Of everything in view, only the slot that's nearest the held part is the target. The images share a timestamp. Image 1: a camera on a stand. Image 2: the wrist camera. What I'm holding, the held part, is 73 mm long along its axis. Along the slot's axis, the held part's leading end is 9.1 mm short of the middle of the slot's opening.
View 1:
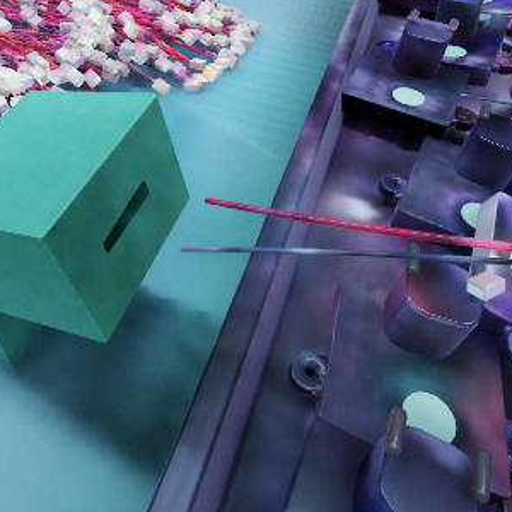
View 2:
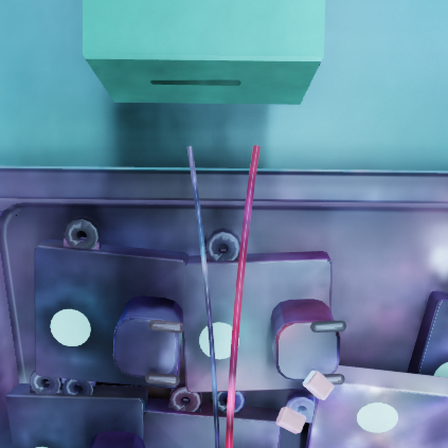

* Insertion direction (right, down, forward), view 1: [-0.89, -0.09, 0.44]
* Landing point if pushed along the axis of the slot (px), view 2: (224, 91)
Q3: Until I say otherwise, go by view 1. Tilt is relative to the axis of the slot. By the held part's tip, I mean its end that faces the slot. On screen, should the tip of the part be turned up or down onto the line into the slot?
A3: up
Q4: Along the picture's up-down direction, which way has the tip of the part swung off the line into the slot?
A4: Downward
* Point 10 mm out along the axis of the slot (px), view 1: (179, 223)
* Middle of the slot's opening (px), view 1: (127, 215)
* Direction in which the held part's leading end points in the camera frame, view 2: [0.01, -1.00, -0.03]
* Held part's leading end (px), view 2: (223, 145)
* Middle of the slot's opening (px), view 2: (195, 82)
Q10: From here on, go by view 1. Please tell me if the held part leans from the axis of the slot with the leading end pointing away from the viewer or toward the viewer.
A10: Away
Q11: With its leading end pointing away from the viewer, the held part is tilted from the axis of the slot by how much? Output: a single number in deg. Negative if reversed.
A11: 2
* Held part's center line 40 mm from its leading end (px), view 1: (458, 251)
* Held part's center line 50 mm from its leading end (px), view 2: (220, 434)
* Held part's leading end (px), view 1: (193, 223)
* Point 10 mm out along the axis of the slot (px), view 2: (194, 144)
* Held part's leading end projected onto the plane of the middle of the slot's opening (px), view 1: (148, 216)
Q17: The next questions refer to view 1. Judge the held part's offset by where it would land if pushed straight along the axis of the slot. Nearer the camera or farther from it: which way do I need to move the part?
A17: Nearer the camera.
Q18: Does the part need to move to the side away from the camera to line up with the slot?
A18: No
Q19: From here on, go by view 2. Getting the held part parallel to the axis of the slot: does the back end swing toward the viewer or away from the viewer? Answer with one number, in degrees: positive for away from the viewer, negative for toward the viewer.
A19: 3
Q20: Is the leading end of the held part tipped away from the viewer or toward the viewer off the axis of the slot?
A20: Away
